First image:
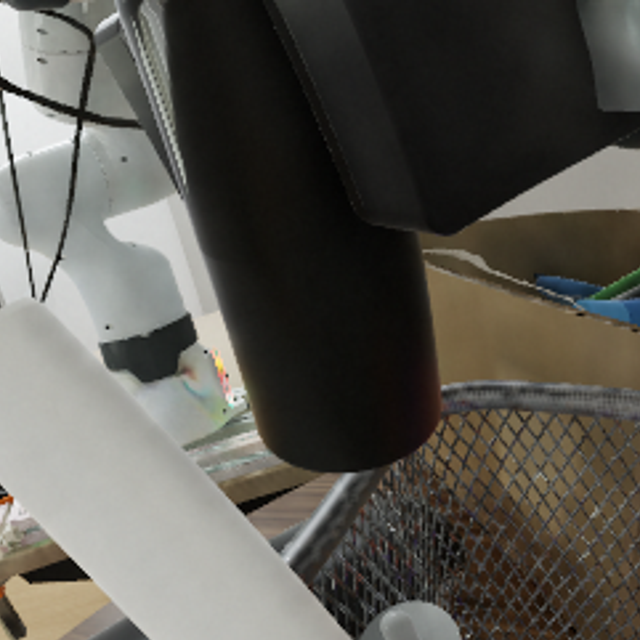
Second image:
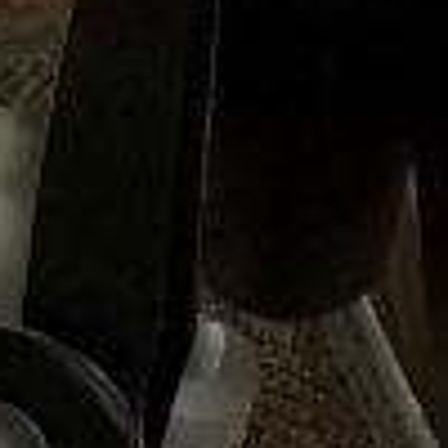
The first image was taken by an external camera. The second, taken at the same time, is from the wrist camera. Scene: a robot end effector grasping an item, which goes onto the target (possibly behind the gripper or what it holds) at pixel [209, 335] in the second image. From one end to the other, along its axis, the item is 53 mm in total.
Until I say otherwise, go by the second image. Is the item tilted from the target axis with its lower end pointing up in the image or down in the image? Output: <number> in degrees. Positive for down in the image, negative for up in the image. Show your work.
Lower end at [286, 225]
20 mm back along its center line: [307, 81]
If it were straight, that would be at [364, 129]
The difference has a component of 44.3 px up in the image
At about 12.43 px/mm, that's 44.3 / 12.43 = 3.6 mm
Its top leans asin(3.6 / 20) = 10° that way, so its lower end points down in the image
Answer: 10
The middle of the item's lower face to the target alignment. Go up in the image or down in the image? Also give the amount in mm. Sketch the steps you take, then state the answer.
Lower end at [286, 225], target at [209, 335]
Gap along the axis ≈ 28.1 mm
Pushed straight on, it lands at [212, 314]
Its miss has a component of 20.9 px up in the image
Scale that way ≈ 8.99 px/mm
Offset = 20.9 / 8.99 = 2.3 mm
Answer: 2.3 mm down
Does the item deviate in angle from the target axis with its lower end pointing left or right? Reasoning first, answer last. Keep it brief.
Lower end at [286, 225]
20 mm back along its center line: [307, 81]
If it were straight, that would be at [364, 129]
The difference has a component of 54.8 px left
At about 13.4 px/mm, that's 54.8 / 13.4 = 4.1 mm
Its top leans asin(4.1 / 20) = 12° that way, so its lower end points right
Answer: Right
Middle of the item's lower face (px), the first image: [348, 409]
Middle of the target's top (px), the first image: [395, 615]
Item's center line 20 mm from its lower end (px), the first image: [306, 224]
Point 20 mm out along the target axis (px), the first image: [378, 472]
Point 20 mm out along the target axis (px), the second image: [258, 279]
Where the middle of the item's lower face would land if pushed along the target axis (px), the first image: [381, 624]
